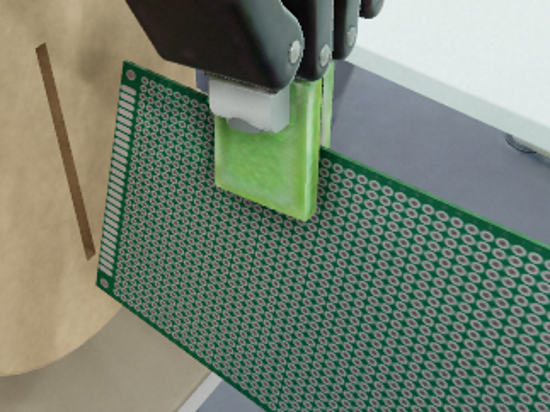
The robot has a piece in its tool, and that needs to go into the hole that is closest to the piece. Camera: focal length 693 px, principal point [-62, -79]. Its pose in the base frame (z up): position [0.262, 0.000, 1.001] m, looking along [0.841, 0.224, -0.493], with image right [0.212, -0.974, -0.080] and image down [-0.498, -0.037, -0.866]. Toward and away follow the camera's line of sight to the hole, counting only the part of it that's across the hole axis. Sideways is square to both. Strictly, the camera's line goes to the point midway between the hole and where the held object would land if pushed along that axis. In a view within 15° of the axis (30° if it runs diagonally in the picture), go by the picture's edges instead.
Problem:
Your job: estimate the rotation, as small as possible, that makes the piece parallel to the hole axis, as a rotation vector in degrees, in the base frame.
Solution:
[-10, 6, -4]
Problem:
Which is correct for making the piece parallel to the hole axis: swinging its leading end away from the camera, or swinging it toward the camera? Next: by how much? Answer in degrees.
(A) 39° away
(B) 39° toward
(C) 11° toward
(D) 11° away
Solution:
D
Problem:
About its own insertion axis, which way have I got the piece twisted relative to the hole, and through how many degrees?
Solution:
Clockwise, through 13 degrees.
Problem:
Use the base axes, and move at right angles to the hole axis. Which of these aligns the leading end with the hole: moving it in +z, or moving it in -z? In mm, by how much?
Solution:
-z, 0.9 mm
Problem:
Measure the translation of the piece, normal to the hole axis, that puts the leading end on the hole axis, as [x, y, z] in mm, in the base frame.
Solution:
[0.7, -0.9, -0.9]
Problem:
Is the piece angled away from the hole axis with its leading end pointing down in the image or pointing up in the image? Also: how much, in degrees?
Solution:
Up, 5°
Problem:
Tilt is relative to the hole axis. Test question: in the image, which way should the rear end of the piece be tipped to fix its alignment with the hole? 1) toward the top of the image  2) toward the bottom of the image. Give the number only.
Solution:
1
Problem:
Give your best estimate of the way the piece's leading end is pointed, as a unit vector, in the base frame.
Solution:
[0.58, 0.81, -0.10]
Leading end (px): [110, 178]
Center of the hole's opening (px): [67, 156]
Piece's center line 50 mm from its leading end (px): [274, 275]
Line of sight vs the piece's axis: 65°
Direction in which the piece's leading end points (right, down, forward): [-0.66, -0.23, 0.71]
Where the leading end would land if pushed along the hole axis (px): [64, 155]
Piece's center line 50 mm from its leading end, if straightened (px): [265, 253]
